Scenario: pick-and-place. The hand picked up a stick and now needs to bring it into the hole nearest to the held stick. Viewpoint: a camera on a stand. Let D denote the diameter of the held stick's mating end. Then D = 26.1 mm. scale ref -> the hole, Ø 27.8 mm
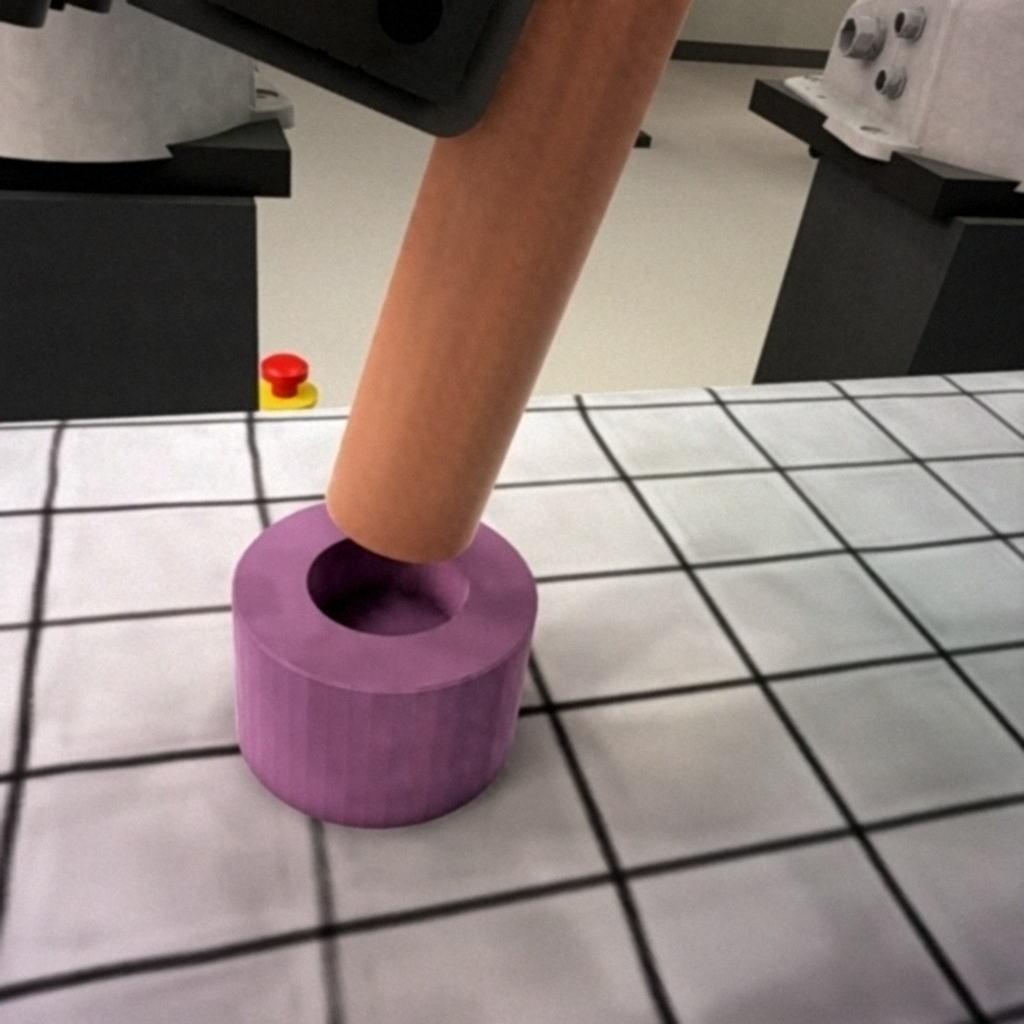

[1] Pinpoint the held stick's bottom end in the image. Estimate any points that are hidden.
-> (397, 521)
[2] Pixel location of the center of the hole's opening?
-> (388, 580)
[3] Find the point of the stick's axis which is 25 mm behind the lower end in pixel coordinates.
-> (442, 393)
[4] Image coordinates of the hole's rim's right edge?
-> (469, 586)
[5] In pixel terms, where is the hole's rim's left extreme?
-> (306, 575)
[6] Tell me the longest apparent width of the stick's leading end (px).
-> 151
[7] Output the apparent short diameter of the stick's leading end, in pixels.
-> 77
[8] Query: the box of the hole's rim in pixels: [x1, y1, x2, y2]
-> [306, 532, 468, 635]
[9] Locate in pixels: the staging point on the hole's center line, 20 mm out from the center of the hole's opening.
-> (396, 484)
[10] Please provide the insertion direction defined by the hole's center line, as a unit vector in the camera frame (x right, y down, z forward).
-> [-0.13, 0.81, 0.57]
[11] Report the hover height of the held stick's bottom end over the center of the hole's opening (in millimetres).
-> 10
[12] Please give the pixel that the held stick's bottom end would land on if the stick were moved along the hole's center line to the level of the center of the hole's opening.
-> (394, 565)
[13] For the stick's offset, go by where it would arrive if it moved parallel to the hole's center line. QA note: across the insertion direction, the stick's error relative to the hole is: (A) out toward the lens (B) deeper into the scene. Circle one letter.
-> B
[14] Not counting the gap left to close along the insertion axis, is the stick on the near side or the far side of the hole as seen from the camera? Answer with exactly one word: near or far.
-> far
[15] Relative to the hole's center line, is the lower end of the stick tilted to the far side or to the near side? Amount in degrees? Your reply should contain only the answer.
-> 4° to the near side
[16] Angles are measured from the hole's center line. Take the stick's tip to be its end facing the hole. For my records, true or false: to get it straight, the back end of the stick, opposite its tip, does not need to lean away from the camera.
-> True
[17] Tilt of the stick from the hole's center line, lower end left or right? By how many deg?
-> 13° left
